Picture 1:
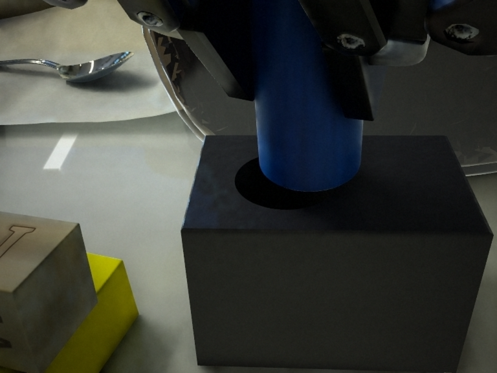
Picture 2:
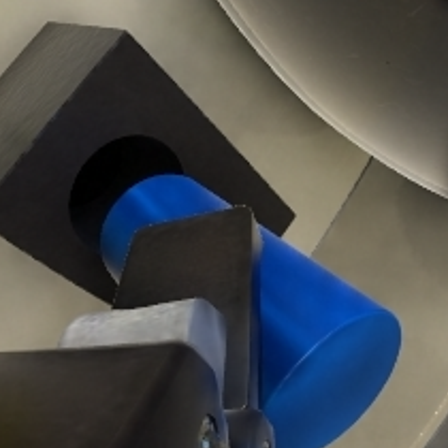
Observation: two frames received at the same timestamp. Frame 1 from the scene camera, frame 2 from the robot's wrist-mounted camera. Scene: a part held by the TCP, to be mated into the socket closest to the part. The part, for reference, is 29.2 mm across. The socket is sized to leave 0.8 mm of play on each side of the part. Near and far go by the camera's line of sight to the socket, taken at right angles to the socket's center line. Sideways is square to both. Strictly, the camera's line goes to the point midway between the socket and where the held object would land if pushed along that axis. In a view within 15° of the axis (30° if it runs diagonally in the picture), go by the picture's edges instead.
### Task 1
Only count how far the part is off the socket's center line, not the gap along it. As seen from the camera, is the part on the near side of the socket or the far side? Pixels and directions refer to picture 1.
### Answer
near
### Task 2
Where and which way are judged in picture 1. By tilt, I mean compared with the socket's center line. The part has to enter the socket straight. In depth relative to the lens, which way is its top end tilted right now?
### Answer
Toward the lens
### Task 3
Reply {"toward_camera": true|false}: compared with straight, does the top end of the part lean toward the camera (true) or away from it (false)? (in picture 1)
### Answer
{"toward_camera": true}
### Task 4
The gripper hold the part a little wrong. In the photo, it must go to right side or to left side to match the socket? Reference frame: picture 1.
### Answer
Left side
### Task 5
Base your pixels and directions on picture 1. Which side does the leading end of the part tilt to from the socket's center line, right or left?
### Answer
right
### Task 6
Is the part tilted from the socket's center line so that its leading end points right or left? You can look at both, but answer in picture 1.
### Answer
right
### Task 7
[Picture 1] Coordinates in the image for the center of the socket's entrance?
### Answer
(285, 179)
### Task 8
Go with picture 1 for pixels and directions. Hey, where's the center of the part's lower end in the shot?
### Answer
(309, 161)
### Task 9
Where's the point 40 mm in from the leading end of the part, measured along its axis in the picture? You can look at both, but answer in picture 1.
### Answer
(309, 28)
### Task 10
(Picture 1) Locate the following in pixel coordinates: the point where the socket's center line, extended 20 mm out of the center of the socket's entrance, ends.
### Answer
(286, 119)
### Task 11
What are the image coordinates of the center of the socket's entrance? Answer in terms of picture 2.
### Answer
(130, 198)
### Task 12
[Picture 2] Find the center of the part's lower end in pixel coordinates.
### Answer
(158, 232)
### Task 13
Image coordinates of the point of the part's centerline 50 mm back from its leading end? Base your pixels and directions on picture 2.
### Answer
(296, 360)
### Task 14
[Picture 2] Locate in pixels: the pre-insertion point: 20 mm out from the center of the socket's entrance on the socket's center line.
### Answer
(174, 230)
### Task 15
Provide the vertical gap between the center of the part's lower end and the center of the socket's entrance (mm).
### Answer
8 mm
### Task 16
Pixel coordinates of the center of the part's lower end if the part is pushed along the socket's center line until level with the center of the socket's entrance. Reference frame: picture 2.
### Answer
(142, 220)
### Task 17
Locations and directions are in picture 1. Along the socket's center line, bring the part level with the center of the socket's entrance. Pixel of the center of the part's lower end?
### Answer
(308, 183)
